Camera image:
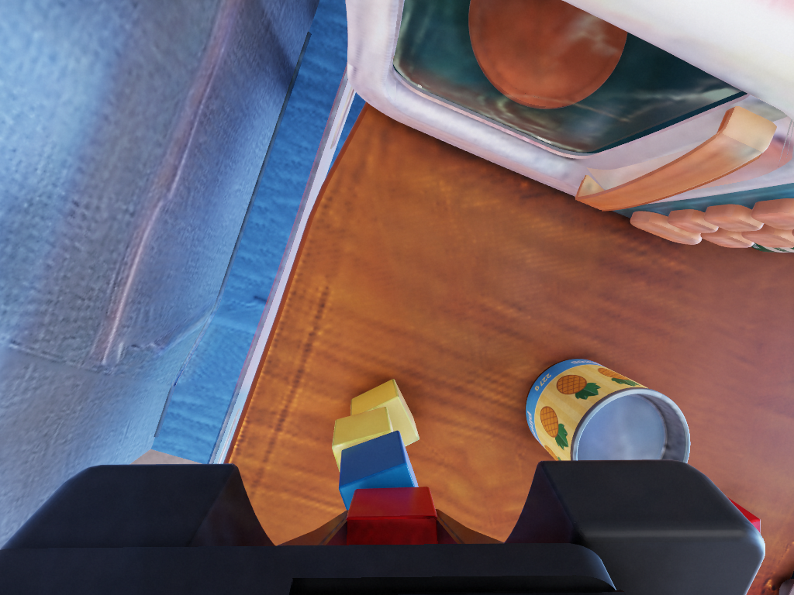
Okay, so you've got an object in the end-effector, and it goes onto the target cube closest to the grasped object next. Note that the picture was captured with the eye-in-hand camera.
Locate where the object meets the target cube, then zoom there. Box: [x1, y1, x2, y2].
[290, 415, 470, 595]
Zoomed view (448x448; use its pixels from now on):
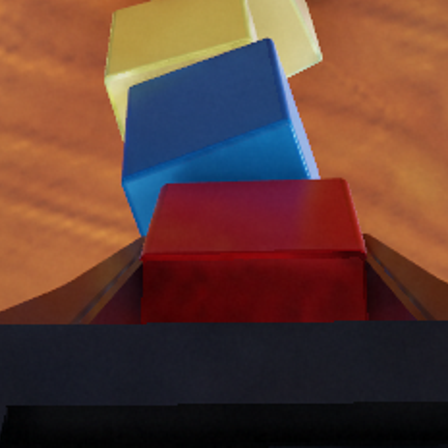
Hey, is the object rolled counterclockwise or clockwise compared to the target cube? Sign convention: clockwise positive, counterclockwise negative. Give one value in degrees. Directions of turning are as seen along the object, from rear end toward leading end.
18
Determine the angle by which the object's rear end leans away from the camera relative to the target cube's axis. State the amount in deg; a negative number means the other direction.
-16
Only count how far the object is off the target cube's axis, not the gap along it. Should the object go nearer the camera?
Yes
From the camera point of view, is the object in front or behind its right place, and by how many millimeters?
Behind, 4.2 mm
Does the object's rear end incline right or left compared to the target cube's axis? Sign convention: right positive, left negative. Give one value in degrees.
-3
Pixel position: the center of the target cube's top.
(233, 227)
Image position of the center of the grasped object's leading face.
(255, 278)
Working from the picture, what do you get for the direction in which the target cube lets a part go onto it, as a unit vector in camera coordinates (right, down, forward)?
[-0.10, -0.14, 0.99]
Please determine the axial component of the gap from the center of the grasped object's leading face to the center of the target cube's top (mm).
7.0 mm
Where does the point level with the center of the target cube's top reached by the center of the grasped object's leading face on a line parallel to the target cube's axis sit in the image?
(251, 248)
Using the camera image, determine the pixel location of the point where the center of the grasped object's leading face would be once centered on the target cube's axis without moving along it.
(236, 257)
